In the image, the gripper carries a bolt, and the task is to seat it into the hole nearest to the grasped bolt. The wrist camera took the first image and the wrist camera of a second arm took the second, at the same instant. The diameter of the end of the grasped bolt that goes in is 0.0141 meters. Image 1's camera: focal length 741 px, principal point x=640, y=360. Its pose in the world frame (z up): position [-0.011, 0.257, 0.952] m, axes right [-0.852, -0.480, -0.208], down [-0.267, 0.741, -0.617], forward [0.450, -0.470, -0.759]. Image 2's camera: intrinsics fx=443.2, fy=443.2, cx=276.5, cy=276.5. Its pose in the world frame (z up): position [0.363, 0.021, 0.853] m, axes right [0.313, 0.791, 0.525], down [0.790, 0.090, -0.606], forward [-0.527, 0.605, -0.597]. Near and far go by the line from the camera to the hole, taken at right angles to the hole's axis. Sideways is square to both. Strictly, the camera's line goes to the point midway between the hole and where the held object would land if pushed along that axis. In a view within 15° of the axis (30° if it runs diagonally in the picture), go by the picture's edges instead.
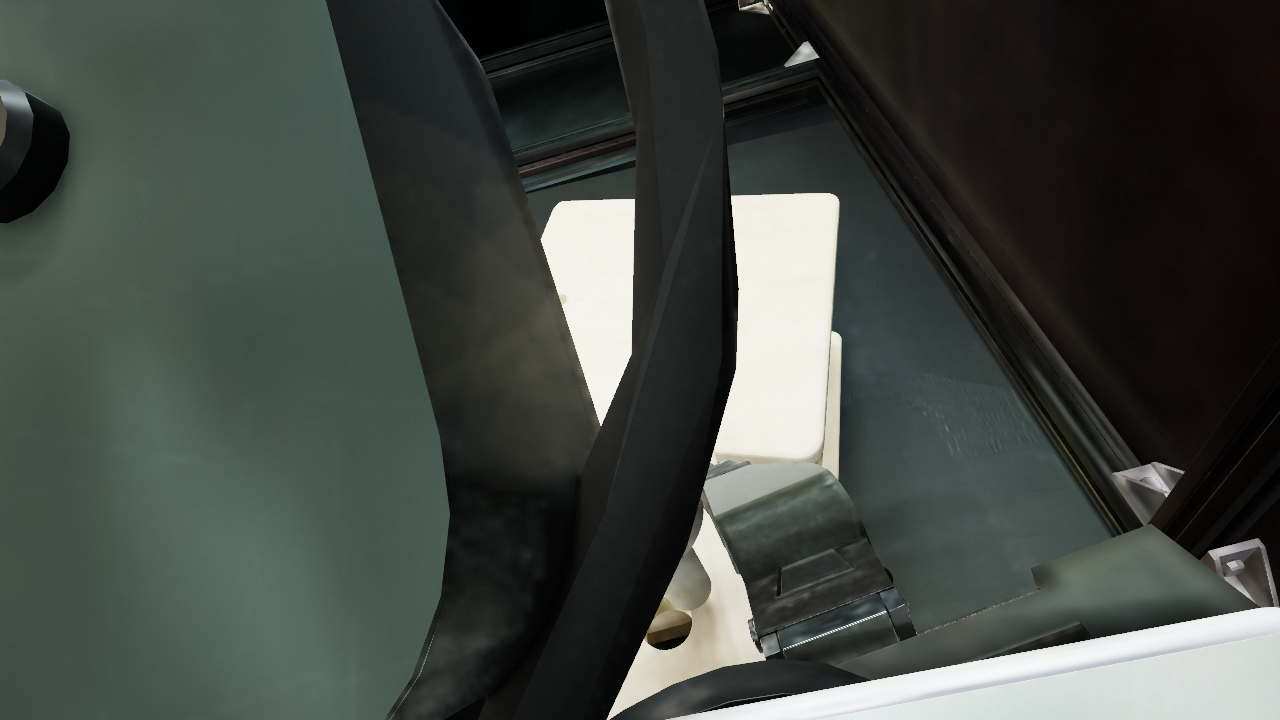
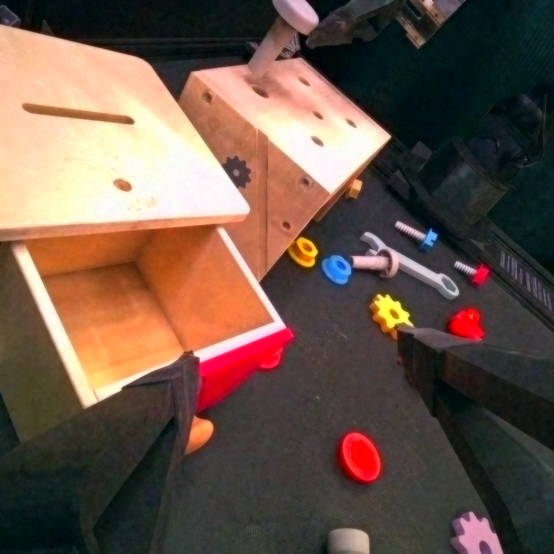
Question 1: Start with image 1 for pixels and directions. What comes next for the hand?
Swing the bolt's back end 6° right and 4° to the near side, pivoting on its lower end. Move the bolt 0.011 m left and 0.002 m to the near side. Then slide it straight in.
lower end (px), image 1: x=689, y=588
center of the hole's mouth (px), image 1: x=665, y=622
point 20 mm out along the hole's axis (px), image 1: x=653, y=598
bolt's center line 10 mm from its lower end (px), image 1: x=679, y=574
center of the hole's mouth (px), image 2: x=260, y=91
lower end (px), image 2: x=255, y=70
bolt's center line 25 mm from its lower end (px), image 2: x=274, y=42
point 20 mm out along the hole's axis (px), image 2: x=273, y=68
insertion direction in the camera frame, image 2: [-0.53, 0.61, 0.60]
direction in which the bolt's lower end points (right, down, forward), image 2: [-0.59, 0.51, 0.63]
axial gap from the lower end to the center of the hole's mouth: 0.011 m
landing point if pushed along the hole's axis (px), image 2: x=247, y=82
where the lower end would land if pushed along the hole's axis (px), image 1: x=695, y=602
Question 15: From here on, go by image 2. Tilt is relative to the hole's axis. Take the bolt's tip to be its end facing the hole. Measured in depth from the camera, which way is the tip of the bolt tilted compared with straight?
Away from the camera
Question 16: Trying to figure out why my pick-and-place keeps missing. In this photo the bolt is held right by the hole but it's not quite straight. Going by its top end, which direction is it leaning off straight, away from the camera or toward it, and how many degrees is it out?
Toward the camera, 5°
